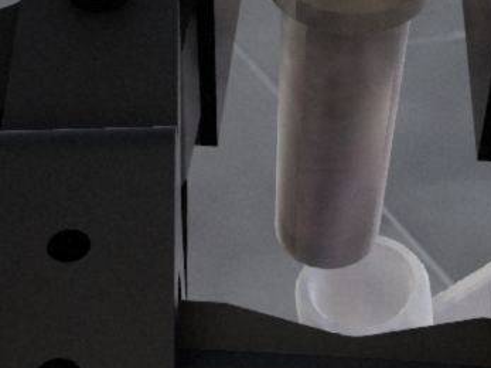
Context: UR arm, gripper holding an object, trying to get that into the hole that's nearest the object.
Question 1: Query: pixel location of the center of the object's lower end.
(326, 235)

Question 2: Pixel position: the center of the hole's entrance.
(361, 283)

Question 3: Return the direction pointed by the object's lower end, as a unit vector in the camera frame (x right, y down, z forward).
[-0.05, 0.65, 0.76]

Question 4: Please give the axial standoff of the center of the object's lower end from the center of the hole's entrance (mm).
12.9 mm

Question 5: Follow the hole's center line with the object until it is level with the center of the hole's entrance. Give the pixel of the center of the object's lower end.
(334, 290)

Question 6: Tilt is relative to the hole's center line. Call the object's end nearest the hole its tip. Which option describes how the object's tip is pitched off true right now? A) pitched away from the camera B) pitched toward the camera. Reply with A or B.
A

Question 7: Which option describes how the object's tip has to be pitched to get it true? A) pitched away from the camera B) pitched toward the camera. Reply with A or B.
B

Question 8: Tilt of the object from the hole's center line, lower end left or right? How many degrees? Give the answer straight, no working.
Left, 8.8 deg

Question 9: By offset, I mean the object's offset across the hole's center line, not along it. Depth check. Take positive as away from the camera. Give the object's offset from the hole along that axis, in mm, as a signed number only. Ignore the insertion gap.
-0.8

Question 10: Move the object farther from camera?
Yes

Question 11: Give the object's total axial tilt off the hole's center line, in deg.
10.3 deg
